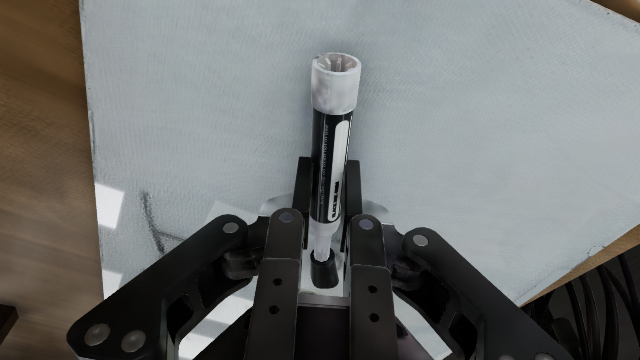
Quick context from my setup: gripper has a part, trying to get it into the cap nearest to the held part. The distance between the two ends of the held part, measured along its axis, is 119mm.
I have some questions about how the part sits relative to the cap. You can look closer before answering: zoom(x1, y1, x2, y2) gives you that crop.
zoom(270, 210, 370, 310)
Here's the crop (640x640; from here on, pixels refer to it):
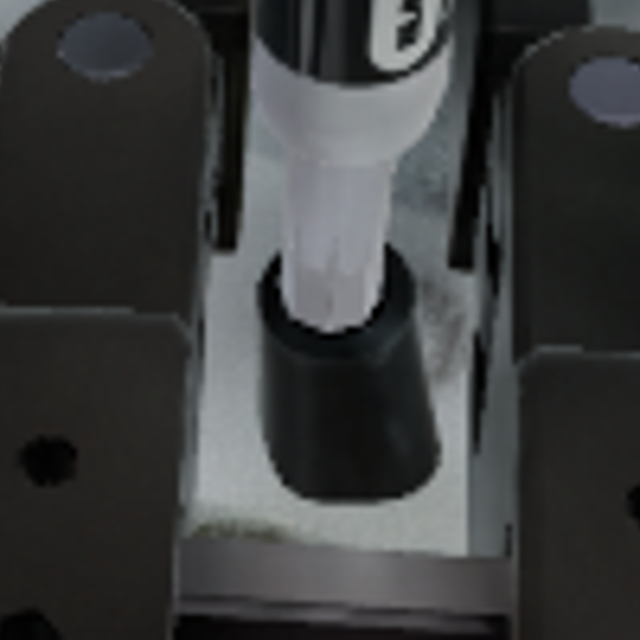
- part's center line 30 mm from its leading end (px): (346,76)
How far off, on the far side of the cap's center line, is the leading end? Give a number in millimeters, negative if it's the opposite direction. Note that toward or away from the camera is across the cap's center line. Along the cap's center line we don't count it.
-7.1
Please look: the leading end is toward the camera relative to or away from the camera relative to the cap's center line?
toward
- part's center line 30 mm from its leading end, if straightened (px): (309,73)
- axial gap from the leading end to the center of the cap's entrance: 10.0 mm
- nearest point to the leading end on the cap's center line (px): (330,227)
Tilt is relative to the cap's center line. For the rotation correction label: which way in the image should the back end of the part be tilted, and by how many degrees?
Left, 6°
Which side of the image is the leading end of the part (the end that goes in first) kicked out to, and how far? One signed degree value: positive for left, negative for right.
6°
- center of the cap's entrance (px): (336,292)
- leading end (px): (329,291)
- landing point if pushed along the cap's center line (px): (335,355)
